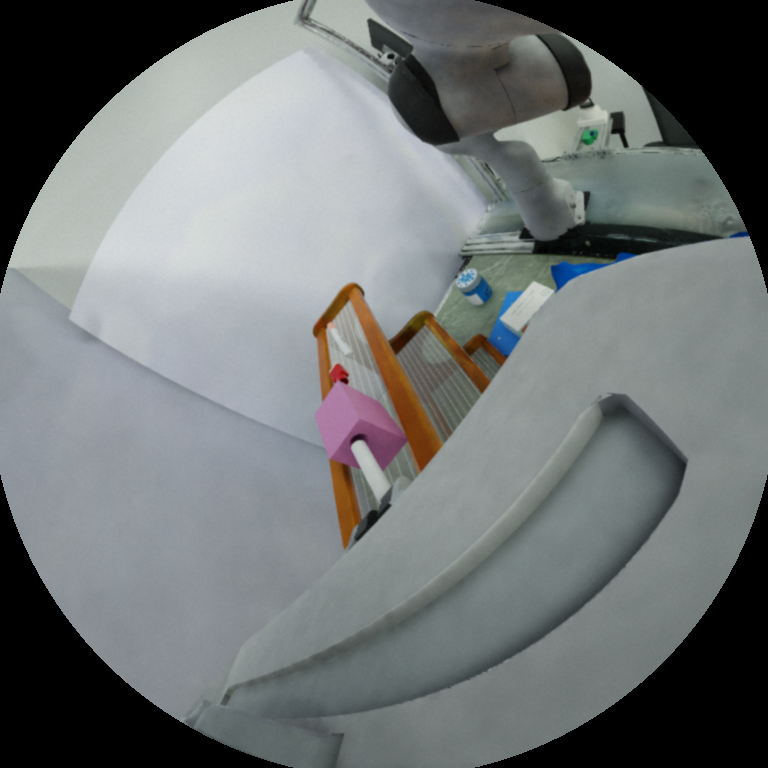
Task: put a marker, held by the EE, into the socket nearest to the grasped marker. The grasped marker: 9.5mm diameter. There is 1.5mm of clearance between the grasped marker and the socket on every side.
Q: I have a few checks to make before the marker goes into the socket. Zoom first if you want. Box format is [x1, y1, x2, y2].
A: [310, 410, 410, 510]
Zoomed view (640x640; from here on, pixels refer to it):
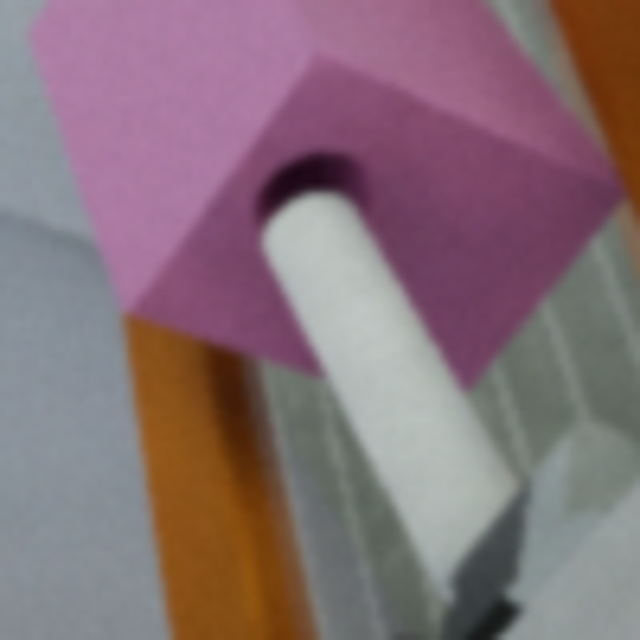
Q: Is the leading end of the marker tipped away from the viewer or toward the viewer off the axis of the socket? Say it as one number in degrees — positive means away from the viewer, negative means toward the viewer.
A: 0
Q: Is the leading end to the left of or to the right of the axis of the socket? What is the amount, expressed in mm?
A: left, 1.6 mm
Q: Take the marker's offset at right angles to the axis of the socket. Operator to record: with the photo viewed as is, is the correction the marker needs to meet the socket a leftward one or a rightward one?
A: Rightward
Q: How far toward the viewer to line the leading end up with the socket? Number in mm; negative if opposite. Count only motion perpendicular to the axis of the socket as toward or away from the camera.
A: -2.8
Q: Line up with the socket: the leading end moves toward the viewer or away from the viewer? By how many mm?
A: away, 2.8 mm
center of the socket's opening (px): (314, 203)
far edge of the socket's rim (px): (335, 244)
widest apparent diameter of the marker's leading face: 99 px
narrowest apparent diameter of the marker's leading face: 72 px
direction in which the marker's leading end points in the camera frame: [-0.39, -0.42, 0.82]
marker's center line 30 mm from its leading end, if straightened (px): (425, 448)
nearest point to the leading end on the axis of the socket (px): (336, 244)
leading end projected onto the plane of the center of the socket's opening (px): (289, 191)
